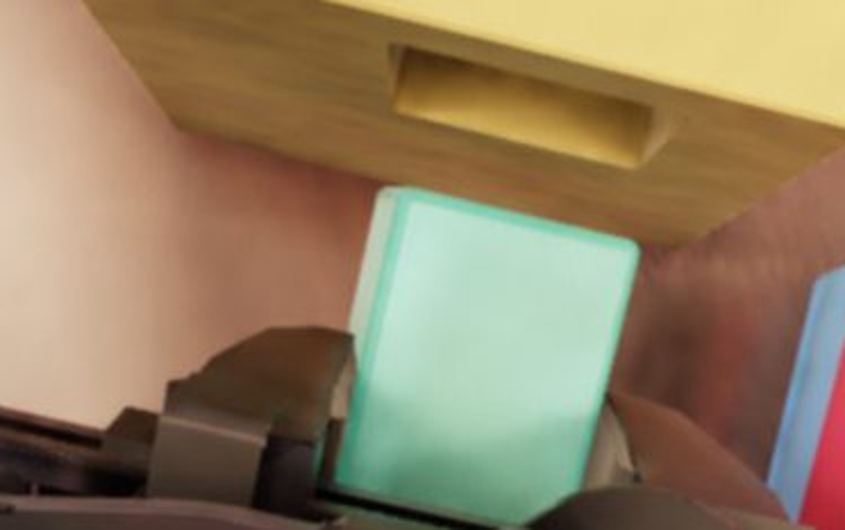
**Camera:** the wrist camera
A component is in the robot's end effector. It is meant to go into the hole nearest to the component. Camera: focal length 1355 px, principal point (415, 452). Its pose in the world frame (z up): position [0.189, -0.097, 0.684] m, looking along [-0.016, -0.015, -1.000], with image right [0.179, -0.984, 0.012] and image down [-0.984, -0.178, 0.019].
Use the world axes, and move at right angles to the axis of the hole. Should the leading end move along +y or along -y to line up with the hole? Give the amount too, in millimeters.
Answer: 0.5 mm +y
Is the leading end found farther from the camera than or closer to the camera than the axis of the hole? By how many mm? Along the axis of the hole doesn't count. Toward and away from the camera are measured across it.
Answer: 8.5 mm farther
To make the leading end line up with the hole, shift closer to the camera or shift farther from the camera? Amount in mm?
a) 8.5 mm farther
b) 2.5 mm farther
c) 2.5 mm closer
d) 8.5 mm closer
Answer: d
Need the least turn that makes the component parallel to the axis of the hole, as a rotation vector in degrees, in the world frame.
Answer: [1, 9, 0]
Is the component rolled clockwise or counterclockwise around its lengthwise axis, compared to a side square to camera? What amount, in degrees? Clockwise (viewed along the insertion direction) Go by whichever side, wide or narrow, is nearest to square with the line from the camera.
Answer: 10.7° clockwise
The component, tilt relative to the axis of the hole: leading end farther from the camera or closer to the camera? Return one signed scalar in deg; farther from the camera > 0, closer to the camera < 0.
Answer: -9.0
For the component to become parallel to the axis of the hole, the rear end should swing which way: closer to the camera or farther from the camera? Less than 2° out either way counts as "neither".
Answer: Closer
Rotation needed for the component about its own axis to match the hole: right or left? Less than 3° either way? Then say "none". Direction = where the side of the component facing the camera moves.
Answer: Left
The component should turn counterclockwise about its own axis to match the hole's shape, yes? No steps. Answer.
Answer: Yes
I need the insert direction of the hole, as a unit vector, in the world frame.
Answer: [1.00, -0.06, 0.00]
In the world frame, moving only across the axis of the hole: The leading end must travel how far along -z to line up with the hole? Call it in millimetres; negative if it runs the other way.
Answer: -8.5
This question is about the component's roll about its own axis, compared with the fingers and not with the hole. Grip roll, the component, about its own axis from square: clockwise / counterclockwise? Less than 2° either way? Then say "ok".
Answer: Clockwise
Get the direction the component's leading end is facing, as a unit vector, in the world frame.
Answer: [0.99, -0.05, 0.16]
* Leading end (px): (503, 210)
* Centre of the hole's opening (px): (525, 112)
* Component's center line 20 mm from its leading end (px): (466, 365)
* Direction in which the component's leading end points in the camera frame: [0.23, -0.96, -0.17]
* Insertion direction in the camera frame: [0.23, -0.97, -0.02]
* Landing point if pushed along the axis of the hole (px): (523, 129)
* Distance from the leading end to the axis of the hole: 8.5 mm
